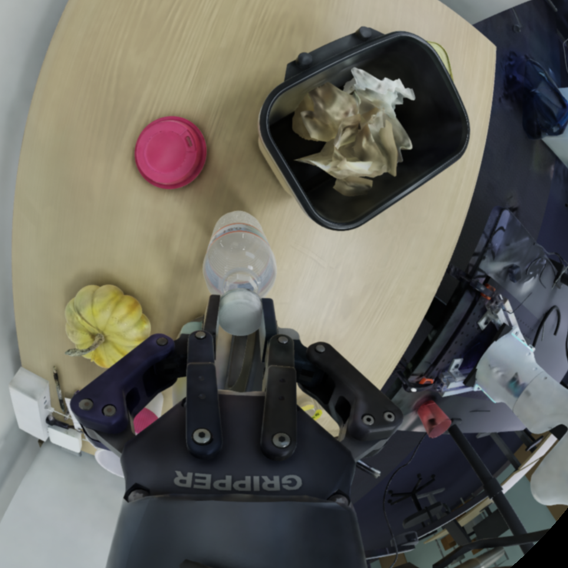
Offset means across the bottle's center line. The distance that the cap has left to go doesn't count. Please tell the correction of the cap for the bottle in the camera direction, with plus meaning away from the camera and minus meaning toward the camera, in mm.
+1.4 mm
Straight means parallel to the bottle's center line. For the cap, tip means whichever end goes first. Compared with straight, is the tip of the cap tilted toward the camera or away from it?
The tip is tilted 7° toward the camera.
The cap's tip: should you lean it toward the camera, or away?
away
